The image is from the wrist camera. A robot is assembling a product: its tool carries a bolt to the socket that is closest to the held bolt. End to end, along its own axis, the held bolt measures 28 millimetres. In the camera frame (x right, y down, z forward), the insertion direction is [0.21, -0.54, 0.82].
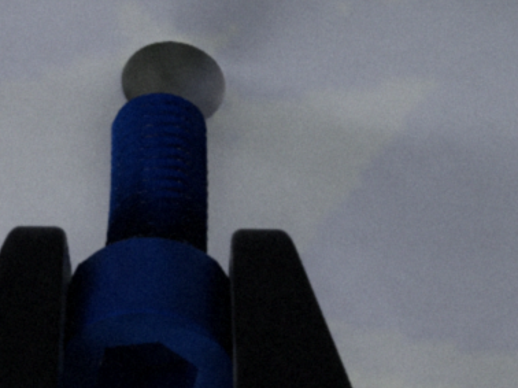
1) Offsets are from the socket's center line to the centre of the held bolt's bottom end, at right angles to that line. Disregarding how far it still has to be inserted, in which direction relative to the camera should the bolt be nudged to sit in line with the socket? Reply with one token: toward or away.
away
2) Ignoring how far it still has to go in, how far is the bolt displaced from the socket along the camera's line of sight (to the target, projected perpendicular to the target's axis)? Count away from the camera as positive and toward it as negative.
-1 mm
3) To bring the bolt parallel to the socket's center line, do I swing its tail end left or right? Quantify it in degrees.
left, 5.6 deg
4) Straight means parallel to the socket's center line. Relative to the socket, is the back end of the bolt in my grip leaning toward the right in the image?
Yes
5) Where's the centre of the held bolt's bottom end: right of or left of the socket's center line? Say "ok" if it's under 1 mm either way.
ok
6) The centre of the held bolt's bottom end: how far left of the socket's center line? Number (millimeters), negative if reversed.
0
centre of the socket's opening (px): [173, 85]
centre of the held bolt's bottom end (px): [159, 125]
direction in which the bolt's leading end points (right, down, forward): [0.12, -0.56, 0.82]
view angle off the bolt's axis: 38.5 deg
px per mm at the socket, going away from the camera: 9.3
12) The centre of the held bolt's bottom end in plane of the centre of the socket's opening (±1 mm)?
no
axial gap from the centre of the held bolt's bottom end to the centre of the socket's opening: 7 mm
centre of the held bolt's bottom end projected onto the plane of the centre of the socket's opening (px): [169, 78]
